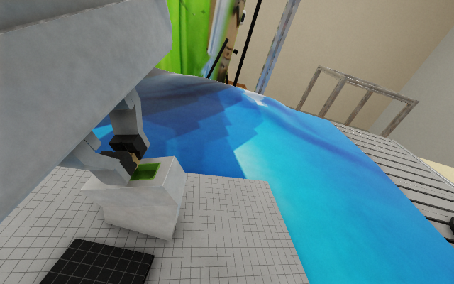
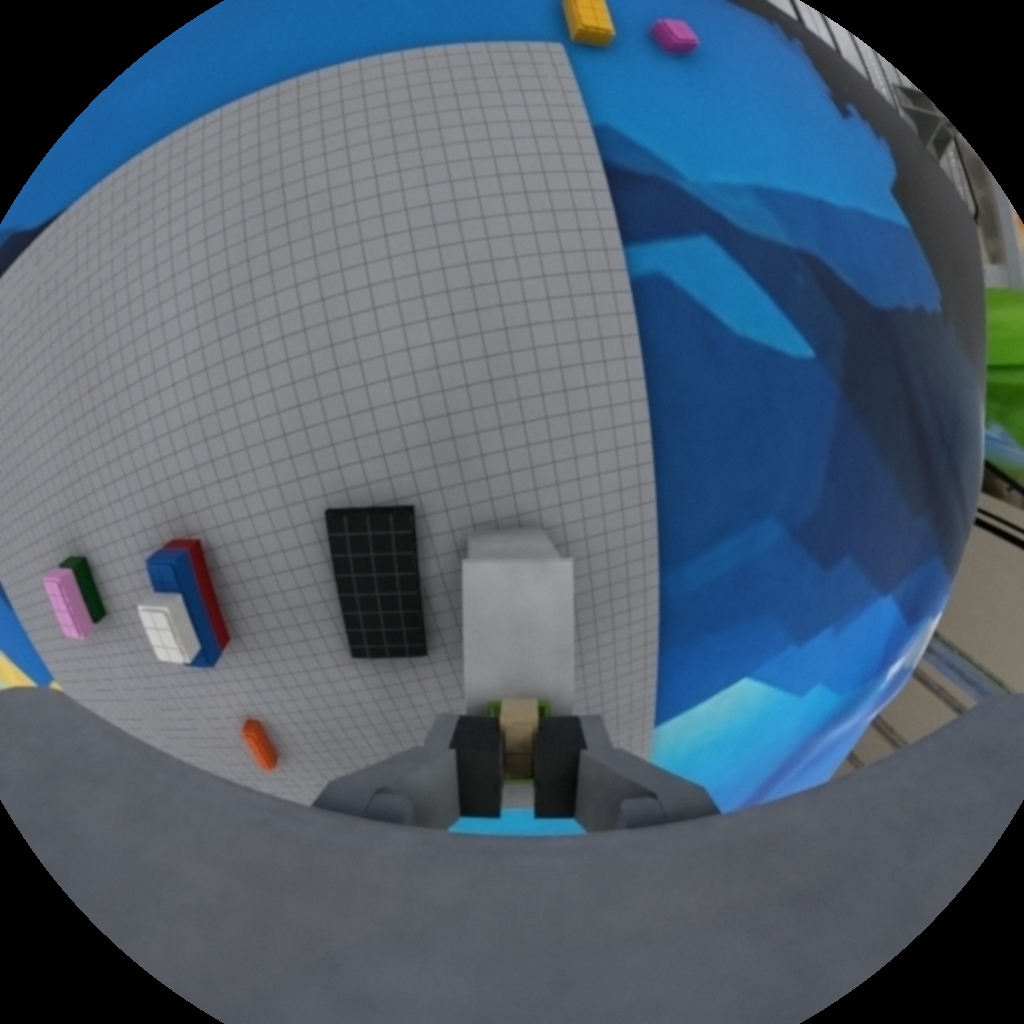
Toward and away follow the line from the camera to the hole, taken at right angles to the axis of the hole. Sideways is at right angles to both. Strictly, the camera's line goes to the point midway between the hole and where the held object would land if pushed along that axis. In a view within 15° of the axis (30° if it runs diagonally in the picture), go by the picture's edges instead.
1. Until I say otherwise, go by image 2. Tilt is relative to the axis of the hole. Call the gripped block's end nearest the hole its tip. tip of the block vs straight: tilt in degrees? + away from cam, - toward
-5°

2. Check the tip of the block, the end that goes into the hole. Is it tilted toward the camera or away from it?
Toward the camera

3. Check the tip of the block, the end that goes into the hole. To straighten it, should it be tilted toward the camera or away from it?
Away from it

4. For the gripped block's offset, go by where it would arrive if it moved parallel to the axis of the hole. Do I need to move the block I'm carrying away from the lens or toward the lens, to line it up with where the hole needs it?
I need to move it away from the lens.

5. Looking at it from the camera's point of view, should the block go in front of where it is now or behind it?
behind
